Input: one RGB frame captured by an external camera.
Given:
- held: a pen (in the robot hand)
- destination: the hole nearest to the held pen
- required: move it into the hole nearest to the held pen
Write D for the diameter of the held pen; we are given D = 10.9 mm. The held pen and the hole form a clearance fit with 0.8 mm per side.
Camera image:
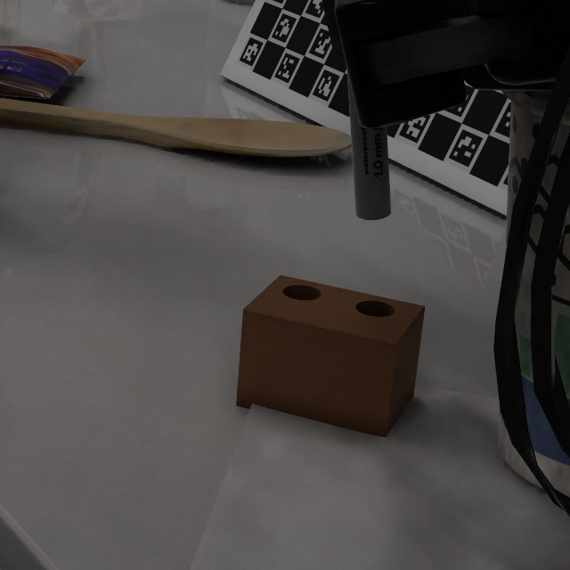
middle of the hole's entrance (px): [375, 308]
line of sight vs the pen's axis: 64°
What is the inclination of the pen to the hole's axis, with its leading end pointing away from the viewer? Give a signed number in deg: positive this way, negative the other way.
7
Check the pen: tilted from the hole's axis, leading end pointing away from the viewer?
yes
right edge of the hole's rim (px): [394, 310]
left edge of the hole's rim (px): [355, 306]
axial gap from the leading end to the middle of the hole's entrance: 31 mm
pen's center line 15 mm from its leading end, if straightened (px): [378, 166]
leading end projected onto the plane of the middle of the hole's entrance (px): [363, 305]
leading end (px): [373, 212]
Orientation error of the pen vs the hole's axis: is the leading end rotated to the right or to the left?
right
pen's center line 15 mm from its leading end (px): [370, 167]
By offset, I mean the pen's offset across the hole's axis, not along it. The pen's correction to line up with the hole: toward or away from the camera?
Toward
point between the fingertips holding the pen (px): [356, 12]
